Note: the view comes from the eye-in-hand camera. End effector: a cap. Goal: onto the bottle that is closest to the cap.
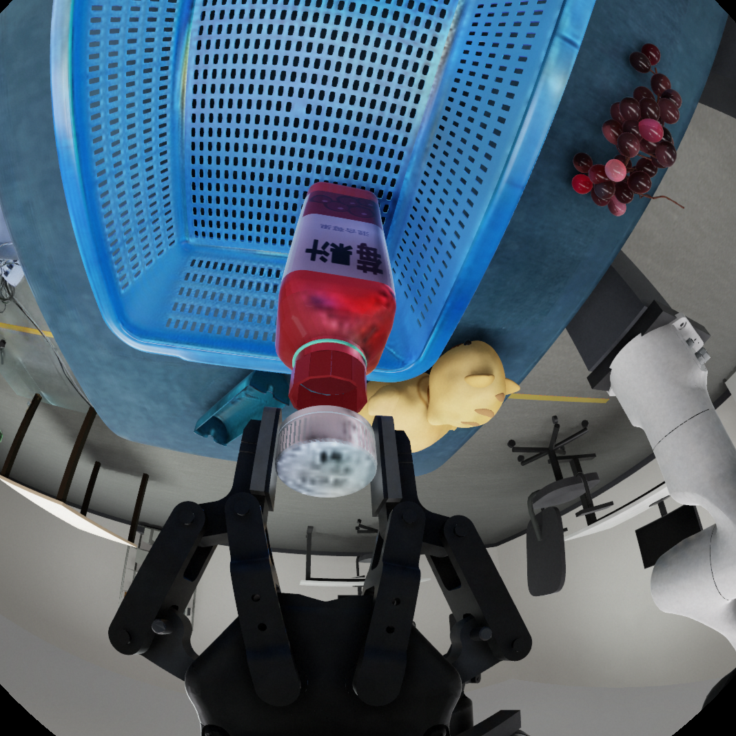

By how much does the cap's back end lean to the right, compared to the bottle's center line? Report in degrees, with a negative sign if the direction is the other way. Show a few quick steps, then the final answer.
Leading end at (326,440)
10 mm back along its center line: (326,459)
If it were straight, that would be at (325,462)
The difference has a component of 0.5 px to the right
At about 2.54 px/mm, that's 0.5 / 2.54 = 0.2 mm
Its back end leans asin(0.2 / 10) = 1° that way, so its leading end points to the left
=> 1
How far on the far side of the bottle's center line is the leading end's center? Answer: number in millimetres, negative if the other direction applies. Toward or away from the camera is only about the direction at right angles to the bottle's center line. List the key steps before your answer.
Leading end at (326,440), bottle at (327,399)
Gap along the axis ≈ 17.7 mm
Pushed straight on, it lands at (327,404)
Its miss has a component of 5.1 px further from the camera
Scale that way ≈ 1.27 px/mm
Offset = 5.1 / 1.27 = 4.0 mm
=> 4.0
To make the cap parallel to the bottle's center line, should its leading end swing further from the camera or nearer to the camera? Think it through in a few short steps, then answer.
If it were straight, the cap would be seen about 63° from end-on
It's seen about 50° from end-on
Its back end leans 63 - 50 = 13° nearer to the camera, so its leading end points further from the camera
=> nearer
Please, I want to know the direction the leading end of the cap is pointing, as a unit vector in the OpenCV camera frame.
[-0.07, -0.56, 0.82]
